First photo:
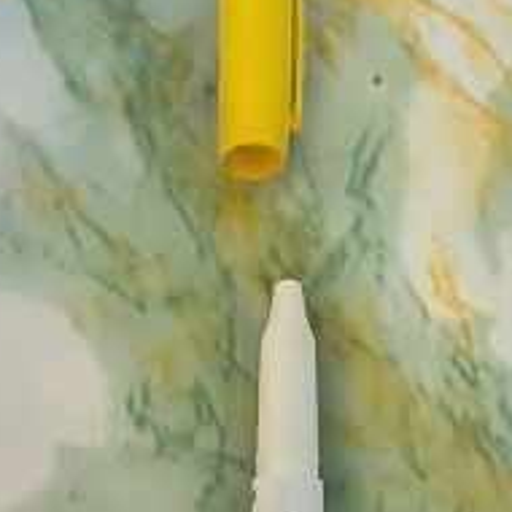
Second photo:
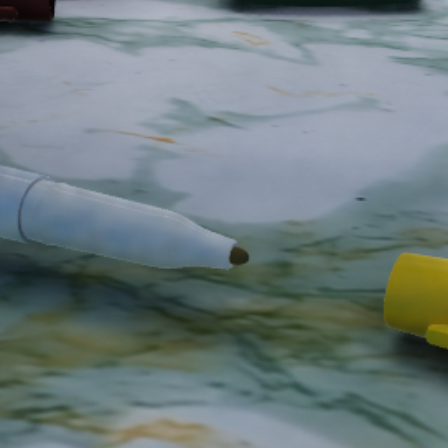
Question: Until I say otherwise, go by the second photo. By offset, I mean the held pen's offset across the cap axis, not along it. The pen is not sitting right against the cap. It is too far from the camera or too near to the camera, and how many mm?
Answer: Too near to the camera, by 6 mm.
